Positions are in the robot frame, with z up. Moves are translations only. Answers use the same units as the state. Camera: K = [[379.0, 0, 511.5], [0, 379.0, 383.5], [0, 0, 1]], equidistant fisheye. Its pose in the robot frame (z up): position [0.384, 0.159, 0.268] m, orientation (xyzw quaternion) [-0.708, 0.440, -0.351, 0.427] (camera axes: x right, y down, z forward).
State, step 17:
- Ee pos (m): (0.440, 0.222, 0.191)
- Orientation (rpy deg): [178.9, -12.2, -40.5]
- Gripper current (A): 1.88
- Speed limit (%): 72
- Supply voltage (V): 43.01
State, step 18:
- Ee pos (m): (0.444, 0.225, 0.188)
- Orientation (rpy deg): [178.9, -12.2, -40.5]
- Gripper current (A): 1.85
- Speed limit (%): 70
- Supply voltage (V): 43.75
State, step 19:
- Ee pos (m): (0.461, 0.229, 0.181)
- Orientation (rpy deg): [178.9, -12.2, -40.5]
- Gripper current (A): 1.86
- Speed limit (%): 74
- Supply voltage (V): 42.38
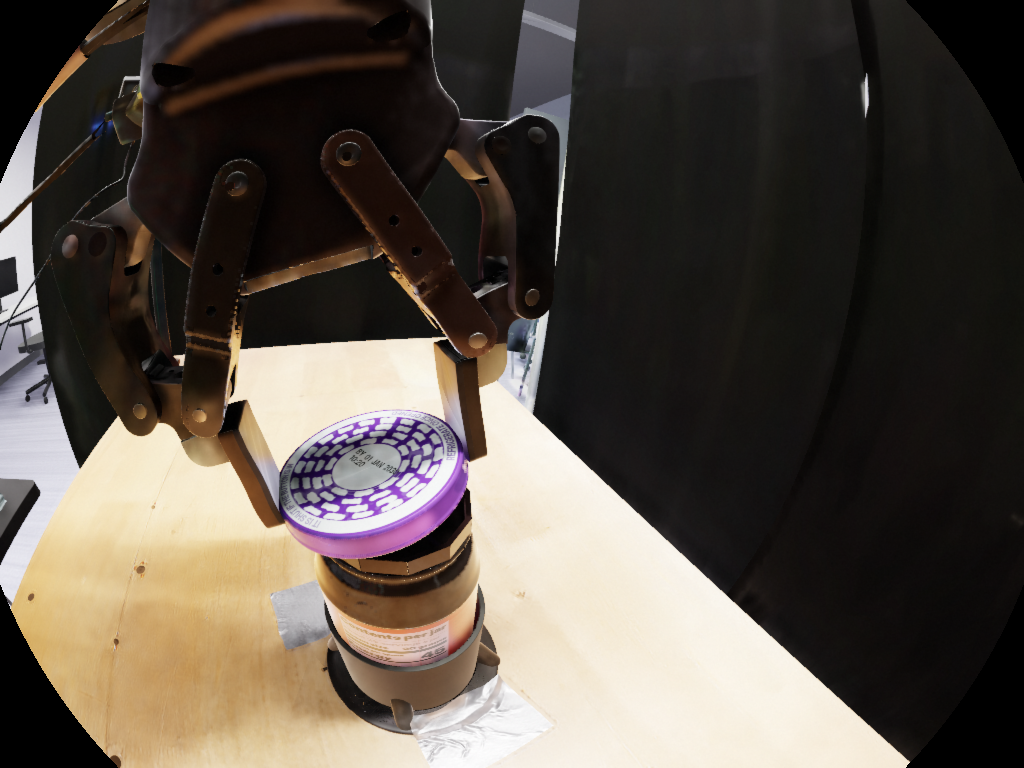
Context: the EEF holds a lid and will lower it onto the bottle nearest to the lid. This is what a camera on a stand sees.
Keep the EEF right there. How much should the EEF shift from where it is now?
(0.000, 0.000, 0.000)
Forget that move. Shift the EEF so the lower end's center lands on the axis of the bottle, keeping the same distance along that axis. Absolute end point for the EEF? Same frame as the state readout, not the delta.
(0.469, 0.227, 0.181)
